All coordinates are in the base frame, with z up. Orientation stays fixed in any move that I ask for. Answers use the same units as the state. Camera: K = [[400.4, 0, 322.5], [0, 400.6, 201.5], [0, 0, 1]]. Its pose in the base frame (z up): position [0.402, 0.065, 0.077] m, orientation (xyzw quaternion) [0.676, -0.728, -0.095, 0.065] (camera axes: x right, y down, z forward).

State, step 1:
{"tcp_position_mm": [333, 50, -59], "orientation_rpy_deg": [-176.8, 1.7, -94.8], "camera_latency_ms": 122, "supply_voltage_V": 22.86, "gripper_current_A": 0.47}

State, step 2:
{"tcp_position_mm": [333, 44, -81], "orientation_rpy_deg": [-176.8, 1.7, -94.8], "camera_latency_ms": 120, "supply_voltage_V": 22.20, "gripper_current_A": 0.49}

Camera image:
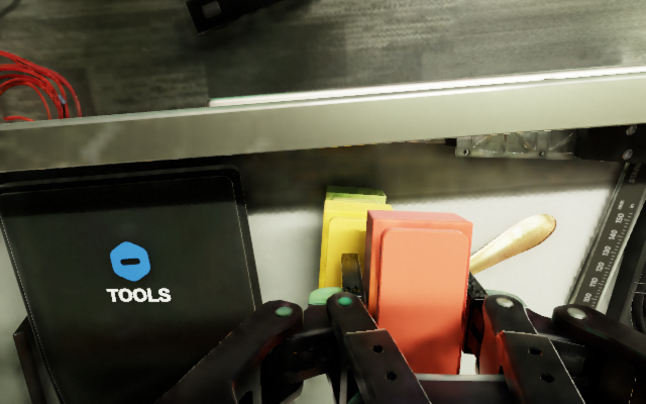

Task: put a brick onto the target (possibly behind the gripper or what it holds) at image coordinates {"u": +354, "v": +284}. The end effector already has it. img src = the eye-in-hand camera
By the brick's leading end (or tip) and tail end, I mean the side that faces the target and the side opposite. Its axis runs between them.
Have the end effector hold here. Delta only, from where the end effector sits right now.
[0, 0, 0]
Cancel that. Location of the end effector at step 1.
[333, 50, -59]
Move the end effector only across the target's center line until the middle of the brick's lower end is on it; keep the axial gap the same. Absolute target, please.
[327, 62, -81]
